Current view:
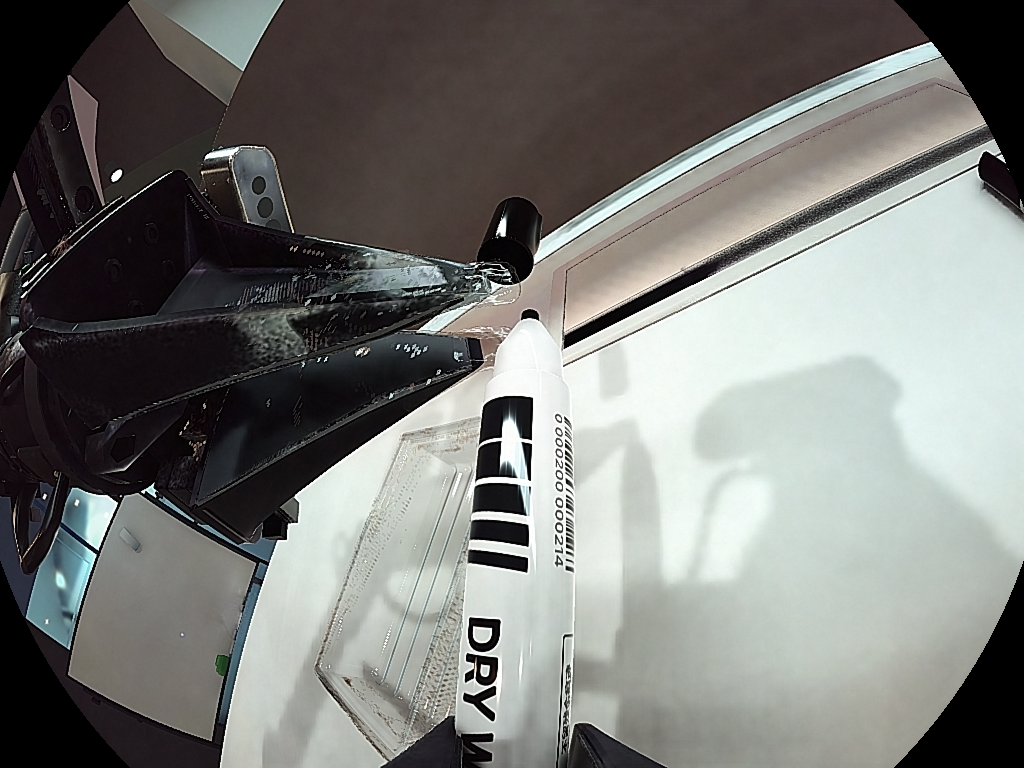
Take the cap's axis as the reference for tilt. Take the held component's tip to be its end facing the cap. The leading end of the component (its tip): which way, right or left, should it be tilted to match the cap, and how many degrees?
Right, 4°
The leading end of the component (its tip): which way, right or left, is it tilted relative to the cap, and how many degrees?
Left, 4°
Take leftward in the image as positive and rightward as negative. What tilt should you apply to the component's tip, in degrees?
-4°
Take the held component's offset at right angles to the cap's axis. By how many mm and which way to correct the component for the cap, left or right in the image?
8.0 mm left
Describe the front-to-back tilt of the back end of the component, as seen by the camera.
Leaning away from the camera
